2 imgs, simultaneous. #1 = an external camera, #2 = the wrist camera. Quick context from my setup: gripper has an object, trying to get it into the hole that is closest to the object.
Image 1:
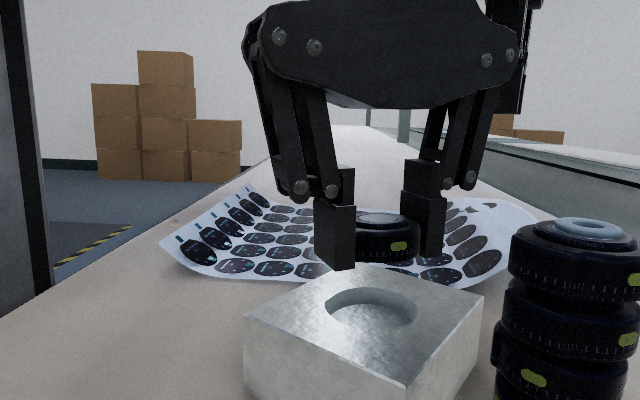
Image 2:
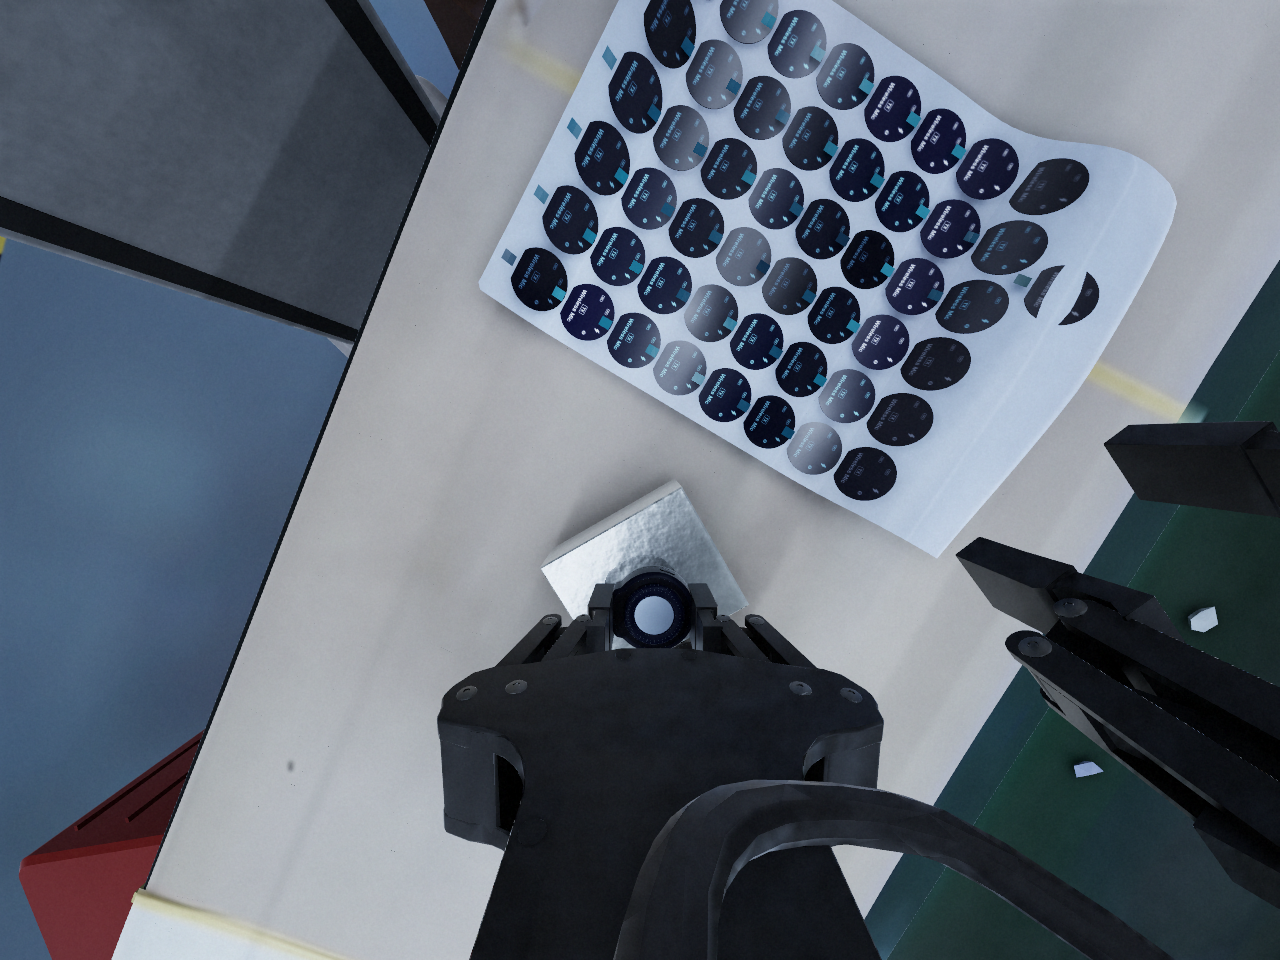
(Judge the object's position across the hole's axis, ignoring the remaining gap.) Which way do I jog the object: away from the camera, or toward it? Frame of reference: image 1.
toward
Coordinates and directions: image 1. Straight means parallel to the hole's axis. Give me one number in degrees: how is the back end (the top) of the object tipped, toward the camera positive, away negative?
-2.2°
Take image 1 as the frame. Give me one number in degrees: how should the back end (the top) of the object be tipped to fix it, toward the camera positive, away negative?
+2.2°
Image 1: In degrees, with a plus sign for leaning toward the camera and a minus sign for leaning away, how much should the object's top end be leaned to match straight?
+2.2°
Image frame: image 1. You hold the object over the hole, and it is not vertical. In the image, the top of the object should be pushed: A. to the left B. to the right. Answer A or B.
B
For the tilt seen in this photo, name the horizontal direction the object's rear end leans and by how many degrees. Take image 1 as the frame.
Left, 2.9°
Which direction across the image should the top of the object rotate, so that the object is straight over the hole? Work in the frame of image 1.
Right
